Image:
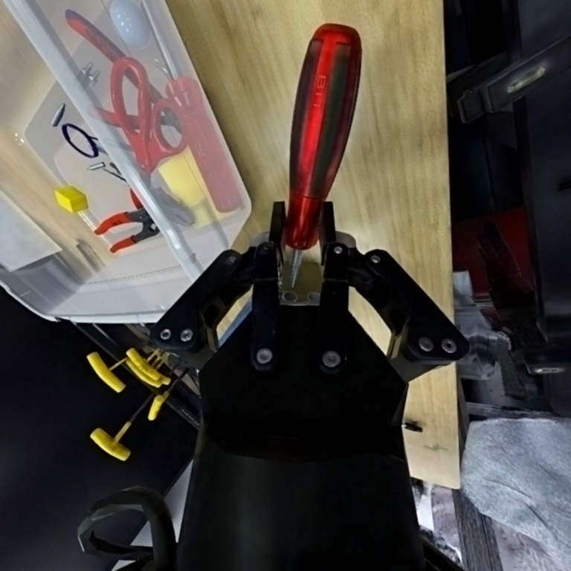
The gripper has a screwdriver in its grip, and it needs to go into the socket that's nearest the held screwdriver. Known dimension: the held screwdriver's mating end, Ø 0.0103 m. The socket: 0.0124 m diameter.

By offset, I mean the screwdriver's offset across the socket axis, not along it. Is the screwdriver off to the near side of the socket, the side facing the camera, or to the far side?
far
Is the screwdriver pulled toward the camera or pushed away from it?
pushed
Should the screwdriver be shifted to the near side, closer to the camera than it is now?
Yes
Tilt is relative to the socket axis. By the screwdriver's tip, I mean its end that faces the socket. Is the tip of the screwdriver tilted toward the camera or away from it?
away
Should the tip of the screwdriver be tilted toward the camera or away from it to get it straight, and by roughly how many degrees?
Toward the camera, 4°
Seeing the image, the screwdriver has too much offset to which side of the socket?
The left
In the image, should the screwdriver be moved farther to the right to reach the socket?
Yes
